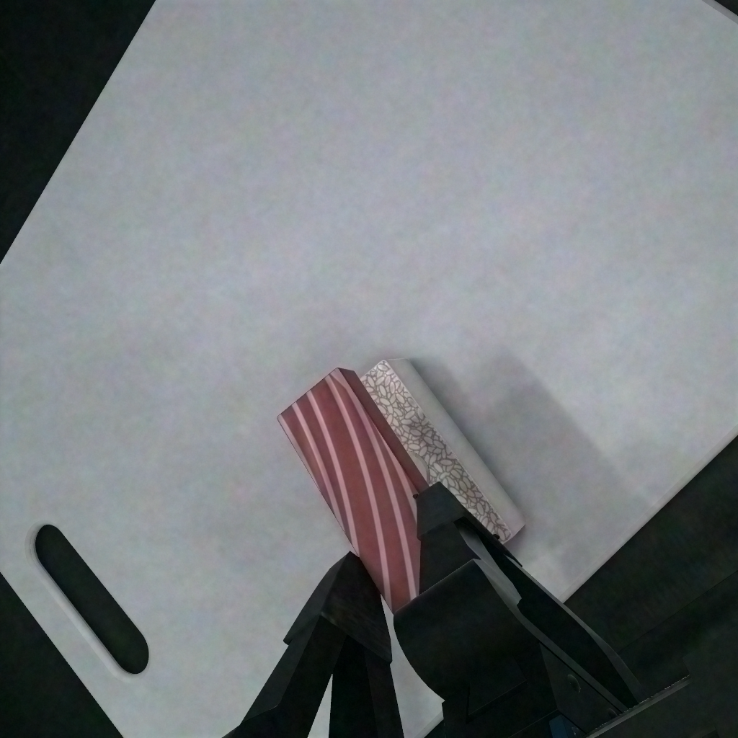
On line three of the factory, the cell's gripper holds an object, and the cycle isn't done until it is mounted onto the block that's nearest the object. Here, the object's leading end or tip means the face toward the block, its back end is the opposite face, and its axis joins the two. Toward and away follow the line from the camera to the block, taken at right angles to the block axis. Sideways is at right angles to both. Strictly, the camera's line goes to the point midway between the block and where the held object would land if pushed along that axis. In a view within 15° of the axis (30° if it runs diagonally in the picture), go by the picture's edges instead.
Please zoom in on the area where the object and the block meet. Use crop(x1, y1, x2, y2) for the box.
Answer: crop(190, 340, 580, 730)
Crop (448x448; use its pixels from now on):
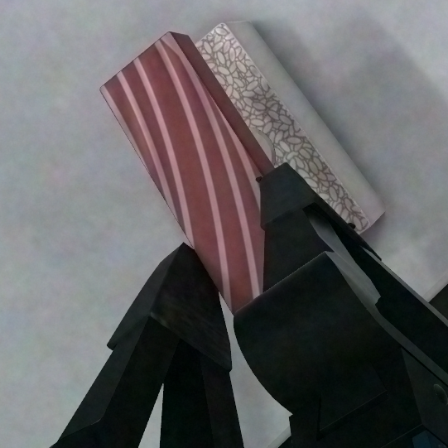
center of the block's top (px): (247, 155)
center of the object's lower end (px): (230, 186)
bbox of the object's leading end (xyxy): [118, 31, 363, 357]
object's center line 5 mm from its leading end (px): (221, 187)
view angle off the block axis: 23.1°
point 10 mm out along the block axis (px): (234, 161)
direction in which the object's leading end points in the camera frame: [0.45, 0.10, 0.89]
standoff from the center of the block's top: 39 mm
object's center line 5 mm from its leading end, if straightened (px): (222, 190)
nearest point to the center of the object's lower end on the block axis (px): (190, 181)
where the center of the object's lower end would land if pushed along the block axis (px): (282, 159)
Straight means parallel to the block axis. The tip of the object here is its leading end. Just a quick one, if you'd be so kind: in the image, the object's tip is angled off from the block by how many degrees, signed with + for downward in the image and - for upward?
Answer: +8.7°
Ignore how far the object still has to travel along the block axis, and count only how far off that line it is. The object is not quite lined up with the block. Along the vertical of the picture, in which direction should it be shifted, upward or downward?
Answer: Upward
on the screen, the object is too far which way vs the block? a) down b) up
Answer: a
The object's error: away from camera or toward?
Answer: Toward the camera.
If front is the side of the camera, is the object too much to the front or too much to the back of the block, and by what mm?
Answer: Too much to the front, 9 mm.
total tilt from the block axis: 8.7°
